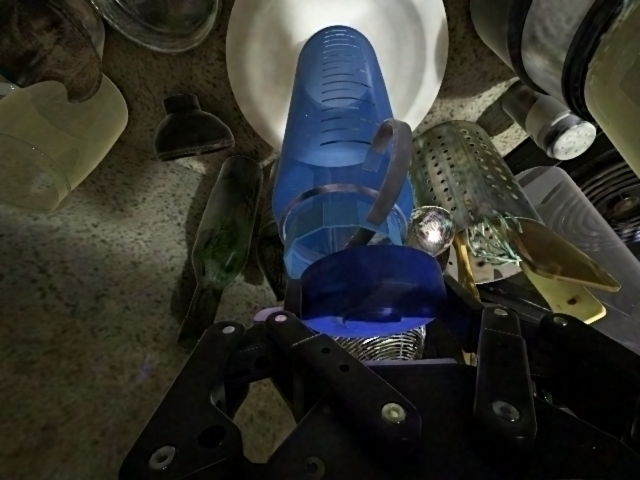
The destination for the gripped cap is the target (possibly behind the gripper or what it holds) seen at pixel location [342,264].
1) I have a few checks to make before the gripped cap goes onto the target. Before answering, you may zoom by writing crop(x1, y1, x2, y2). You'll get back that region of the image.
crop(220, 130, 510, 420)
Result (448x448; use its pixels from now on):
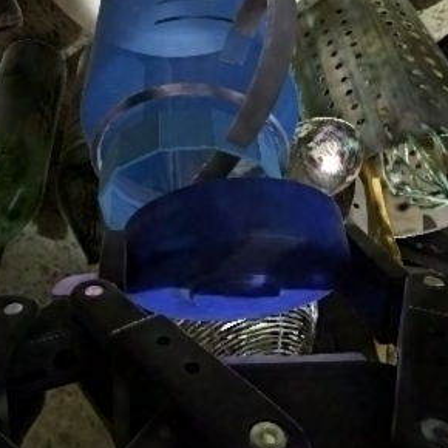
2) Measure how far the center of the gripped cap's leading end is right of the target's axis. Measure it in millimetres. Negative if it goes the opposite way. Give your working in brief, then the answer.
Leading end at (229, 232), target at (189, 207)
Gap along the axis ≈ 11.6 mm
Pushed straight on, it lands at (226, 204)
Its miss has a component of 37.3 px right
Scale that way ≈ 2.79 px/mm
Offset = 37.3 / 2.79 = 13.4 mm
=> 13.4
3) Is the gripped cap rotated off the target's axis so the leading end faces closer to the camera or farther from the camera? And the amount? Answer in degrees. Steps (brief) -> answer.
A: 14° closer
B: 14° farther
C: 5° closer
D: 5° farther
If it were straight, the gripped cap would be seen about 58° from end-on
It's seen about 63° from end-on
Its back end leans 63 - 58 = 5° farther from the camera, so its leading end points closer to the camera
=> C
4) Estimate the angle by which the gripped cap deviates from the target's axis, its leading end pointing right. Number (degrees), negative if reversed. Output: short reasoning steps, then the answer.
Leading end at (229, 232)
20 mm back along its center line: (237, 288)
If it were straight, that would be at (235, 286)
The difference has a component of 1.5 px right
At about 3.19 px/mm, that's 1.5 / 3.19 = 0.5 mm
Its back end leans asin(0.5 / 20) = 1° that way, so its leading end points left
=> -1
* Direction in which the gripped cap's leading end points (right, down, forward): [-0.03, -0.82, 0.57]
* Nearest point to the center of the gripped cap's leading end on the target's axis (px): (191, 235)
